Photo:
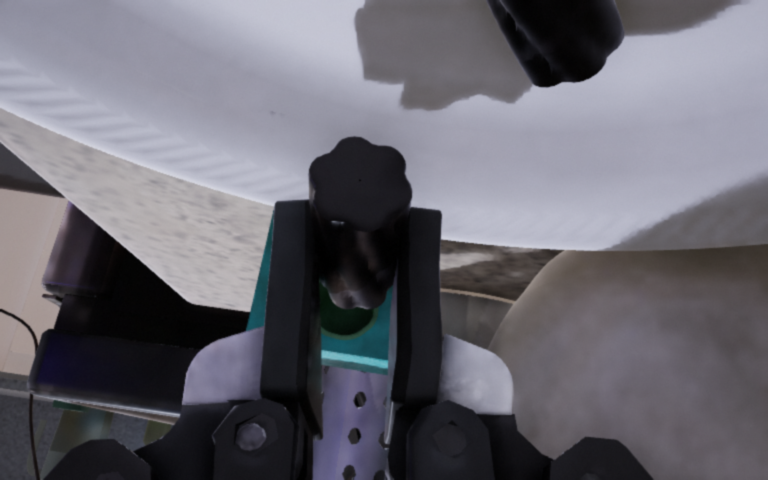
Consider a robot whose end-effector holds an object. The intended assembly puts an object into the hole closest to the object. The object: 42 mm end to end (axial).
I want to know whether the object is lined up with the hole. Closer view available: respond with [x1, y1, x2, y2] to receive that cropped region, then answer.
[220, 170, 530, 480]
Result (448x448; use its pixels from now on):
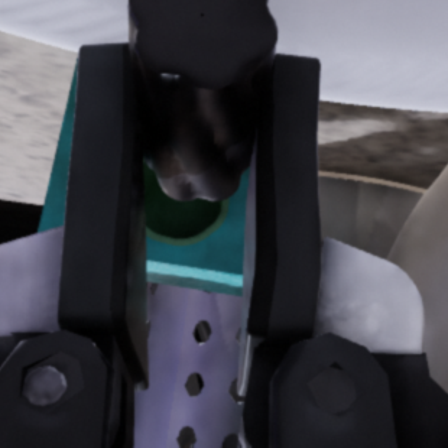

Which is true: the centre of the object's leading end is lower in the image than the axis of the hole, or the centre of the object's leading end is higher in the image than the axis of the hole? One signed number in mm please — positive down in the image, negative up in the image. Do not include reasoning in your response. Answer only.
3.8

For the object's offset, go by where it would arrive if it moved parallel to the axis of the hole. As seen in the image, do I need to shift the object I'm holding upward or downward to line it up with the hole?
upward

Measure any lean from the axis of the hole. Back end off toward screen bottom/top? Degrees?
Toward screen top, 4°

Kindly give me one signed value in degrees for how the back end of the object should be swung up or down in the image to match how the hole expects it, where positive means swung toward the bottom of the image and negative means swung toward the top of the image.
+4°

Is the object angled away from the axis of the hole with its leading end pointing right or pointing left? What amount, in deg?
0°
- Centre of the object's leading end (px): (198, 154)
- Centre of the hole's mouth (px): (177, 193)
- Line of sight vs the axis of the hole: 14°
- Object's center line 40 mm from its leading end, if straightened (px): (190, 45)
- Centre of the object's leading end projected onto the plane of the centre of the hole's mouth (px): (202, 213)
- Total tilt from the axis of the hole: 4°
